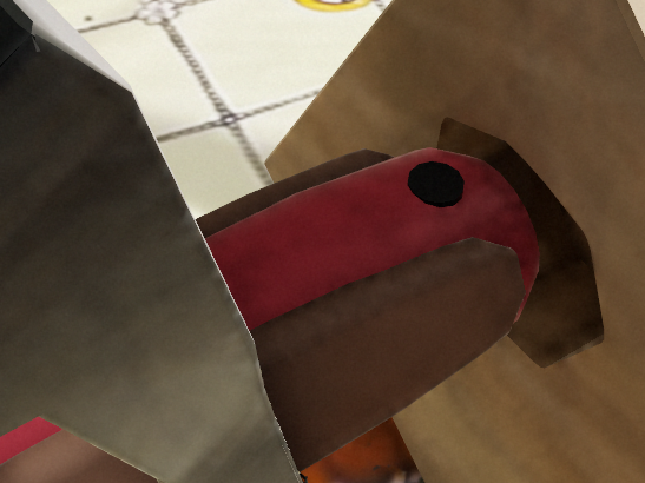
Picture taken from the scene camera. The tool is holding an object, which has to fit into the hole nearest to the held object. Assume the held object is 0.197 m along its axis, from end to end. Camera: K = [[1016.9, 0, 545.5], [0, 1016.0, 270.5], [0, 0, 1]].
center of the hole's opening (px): [510, 247]
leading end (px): [497, 220]
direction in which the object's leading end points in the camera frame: [0.74, -0.43, 0.51]
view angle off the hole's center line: 63.9°
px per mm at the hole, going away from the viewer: 3.5
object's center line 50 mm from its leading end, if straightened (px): [97, 415]
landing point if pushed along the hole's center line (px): [504, 217]
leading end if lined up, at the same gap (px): [503, 250]
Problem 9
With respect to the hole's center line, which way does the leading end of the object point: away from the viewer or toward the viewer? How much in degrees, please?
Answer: away, 3.4°
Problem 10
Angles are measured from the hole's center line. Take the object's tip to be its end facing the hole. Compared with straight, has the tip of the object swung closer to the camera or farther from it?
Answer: farther
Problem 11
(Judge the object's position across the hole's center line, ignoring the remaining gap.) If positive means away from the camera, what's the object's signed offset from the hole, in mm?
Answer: -2 mm
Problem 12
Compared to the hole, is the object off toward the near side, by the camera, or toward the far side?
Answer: Toward the near side, 2 mm.
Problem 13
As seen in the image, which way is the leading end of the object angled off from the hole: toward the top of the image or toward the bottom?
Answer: top
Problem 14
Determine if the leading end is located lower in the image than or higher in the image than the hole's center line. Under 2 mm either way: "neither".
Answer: higher
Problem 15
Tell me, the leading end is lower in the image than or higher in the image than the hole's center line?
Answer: higher
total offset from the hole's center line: 4 mm
